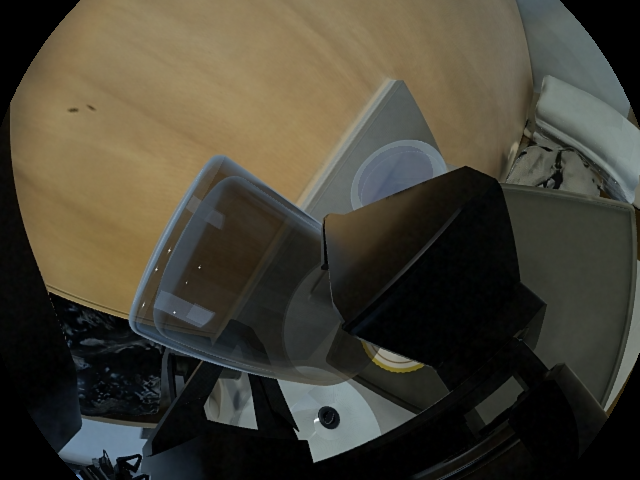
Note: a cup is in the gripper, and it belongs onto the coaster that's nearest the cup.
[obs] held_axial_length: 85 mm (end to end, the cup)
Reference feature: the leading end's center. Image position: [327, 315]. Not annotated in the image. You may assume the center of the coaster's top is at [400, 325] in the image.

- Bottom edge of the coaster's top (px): [392, 372]
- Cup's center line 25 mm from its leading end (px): [291, 300]
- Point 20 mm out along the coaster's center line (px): [391, 324]
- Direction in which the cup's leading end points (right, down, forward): [0.66, 0.48, 0.57]
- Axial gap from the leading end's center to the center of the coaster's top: 93 mm
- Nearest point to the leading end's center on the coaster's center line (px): [333, 317]
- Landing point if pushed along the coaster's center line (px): [396, 324]
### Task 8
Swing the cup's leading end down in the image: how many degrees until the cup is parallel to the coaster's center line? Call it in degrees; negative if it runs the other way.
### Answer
-9
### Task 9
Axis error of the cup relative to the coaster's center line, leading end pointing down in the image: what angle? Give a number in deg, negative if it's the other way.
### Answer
+9
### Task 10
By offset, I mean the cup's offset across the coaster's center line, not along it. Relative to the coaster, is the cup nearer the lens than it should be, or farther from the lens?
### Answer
Farther
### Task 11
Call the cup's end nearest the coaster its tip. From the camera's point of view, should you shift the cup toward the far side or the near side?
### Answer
The near side
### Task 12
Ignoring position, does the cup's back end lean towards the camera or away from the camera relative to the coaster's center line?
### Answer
Away
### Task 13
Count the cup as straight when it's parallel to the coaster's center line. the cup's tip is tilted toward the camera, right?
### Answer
yes
